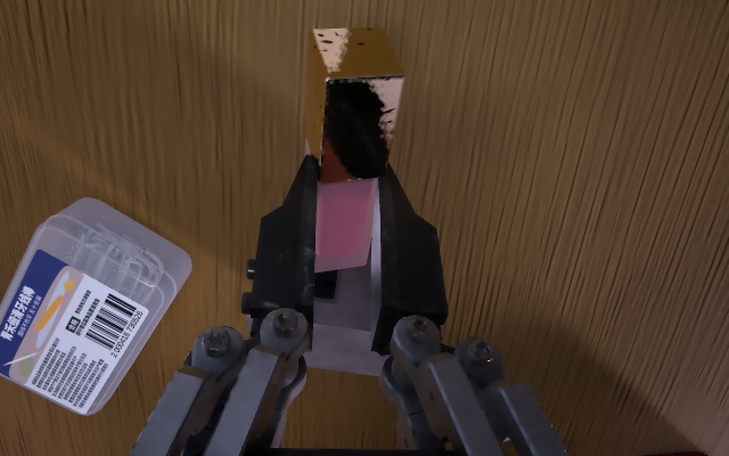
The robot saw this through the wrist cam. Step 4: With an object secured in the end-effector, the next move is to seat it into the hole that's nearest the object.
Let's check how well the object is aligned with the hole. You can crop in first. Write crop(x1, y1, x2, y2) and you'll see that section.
crop(110, 60, 430, 380)
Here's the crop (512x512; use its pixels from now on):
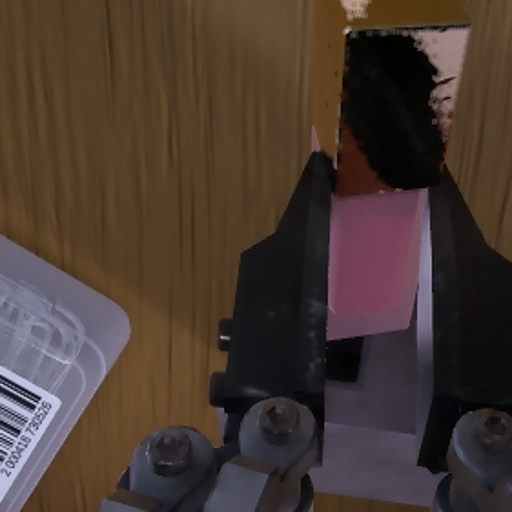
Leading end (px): [356, 298]
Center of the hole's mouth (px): [314, 330]
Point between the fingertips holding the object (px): [376, 159]
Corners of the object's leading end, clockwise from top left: [305, 267], [387, 257], [409, 330], [322, 343]
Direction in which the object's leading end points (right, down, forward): [-0.12, 0.61, 0.78]
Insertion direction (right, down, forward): [-0.11, 0.60, 0.80]
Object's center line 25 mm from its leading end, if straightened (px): [364, 228]
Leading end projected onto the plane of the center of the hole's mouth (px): [352, 335]

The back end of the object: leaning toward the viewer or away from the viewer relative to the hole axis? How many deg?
Away, 1°

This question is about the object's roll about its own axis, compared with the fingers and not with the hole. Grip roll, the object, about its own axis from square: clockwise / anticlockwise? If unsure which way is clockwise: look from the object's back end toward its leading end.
Anticlockwise

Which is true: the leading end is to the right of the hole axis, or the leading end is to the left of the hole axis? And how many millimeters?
Right, 9 mm

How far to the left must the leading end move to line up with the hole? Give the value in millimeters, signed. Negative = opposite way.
+9

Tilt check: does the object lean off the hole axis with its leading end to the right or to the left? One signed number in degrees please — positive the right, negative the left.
0

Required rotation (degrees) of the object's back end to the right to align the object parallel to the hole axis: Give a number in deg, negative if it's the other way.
0

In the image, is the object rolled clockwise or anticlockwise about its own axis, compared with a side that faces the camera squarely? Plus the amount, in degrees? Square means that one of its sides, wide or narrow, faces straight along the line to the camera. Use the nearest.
Anticlockwise, 18°

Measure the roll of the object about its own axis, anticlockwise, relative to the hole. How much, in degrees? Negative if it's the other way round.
+20

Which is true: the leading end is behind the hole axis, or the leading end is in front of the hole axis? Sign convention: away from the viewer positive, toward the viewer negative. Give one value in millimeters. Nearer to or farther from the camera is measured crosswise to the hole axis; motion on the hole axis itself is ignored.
-1
